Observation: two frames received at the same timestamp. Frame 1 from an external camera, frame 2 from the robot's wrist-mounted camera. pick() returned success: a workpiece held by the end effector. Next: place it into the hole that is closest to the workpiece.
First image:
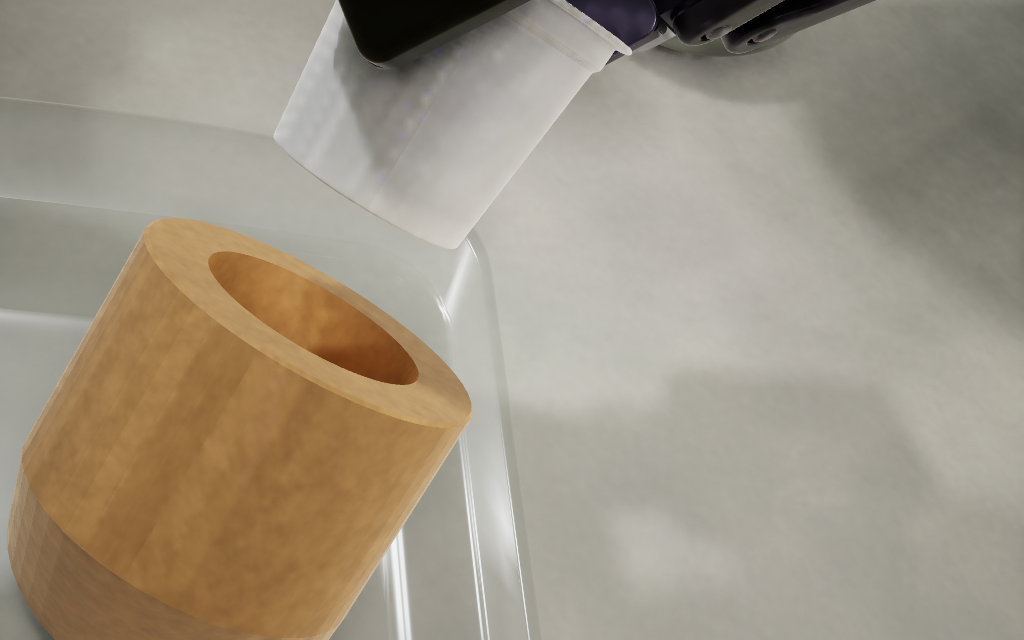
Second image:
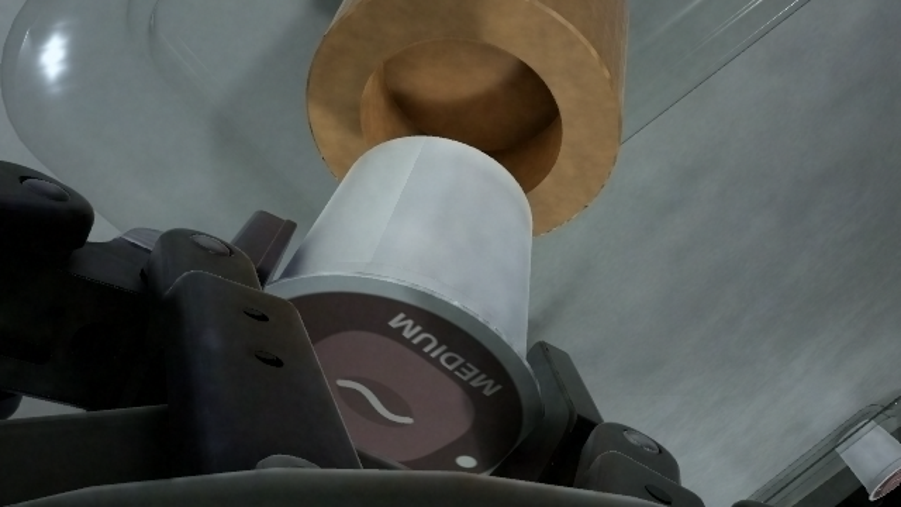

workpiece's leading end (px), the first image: (366, 191)
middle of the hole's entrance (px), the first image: (315, 316)
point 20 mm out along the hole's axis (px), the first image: (374, 218)
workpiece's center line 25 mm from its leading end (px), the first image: (443, 64)
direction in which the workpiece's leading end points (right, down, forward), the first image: [-0.53, 0.83, 0.16]
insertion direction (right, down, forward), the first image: [-0.53, 0.83, 0.19]
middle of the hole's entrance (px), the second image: (459, 128)
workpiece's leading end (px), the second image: (436, 215)
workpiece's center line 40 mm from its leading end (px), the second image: (382, 379)
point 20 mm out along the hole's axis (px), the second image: (442, 190)
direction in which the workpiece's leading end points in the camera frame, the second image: [0.19, -0.66, 0.72]
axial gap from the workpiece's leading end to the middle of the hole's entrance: 23.1 mm
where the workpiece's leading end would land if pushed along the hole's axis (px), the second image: (456, 142)
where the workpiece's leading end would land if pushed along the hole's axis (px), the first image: (298, 305)
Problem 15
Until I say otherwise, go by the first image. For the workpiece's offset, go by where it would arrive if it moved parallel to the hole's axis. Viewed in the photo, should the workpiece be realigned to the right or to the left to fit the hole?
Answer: Right
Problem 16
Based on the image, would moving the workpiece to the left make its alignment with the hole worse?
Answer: Yes
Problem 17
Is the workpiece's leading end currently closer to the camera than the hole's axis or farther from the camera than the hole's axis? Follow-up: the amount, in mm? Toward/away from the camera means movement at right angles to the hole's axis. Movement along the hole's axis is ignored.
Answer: farther, 0.5 mm
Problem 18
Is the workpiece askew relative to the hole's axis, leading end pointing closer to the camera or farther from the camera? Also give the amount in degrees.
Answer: closer, 1°
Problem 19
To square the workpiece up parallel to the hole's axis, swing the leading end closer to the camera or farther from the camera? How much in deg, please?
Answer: farther, 1°
